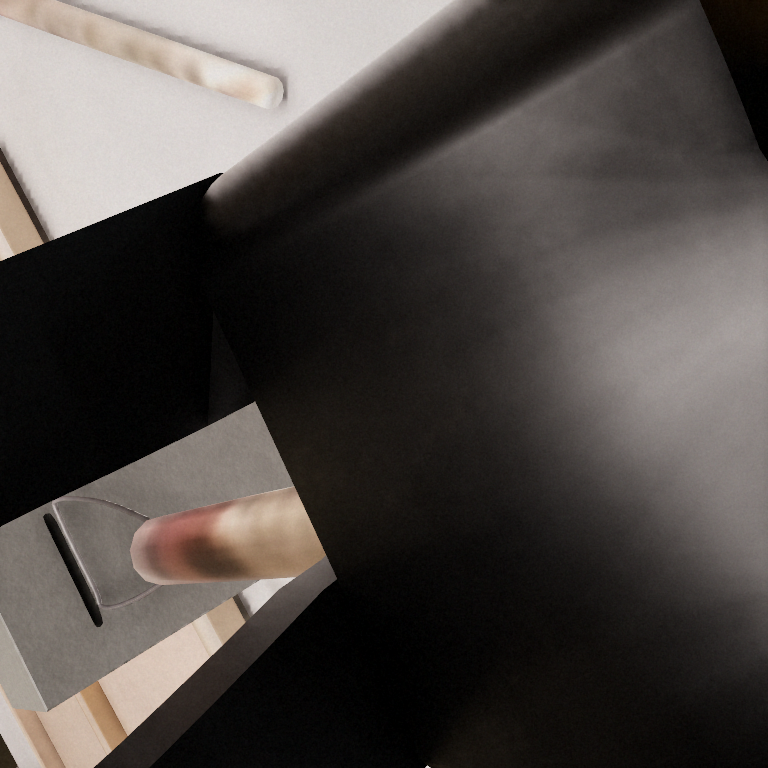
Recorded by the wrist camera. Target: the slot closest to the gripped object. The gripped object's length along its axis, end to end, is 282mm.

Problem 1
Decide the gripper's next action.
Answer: Swing the gripped object's tail end 5.9° toward the top of the picture and 5.6° toward the viewer, pivoting on its leading end. Shift the gripped object 3.5 mm toward the bottom of the picture and 1.4 mm toward the viewer. Then push it straight in.
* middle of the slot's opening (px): (74, 569)
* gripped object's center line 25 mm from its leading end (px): (112, 549)
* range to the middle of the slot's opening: 26.7 cm
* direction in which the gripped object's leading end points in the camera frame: [-0.66, 0.21, 0.72]
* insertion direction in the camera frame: [-0.56, 0.28, 0.78]
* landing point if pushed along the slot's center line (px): (74, 556)
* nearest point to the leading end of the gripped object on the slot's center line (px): (76, 568)
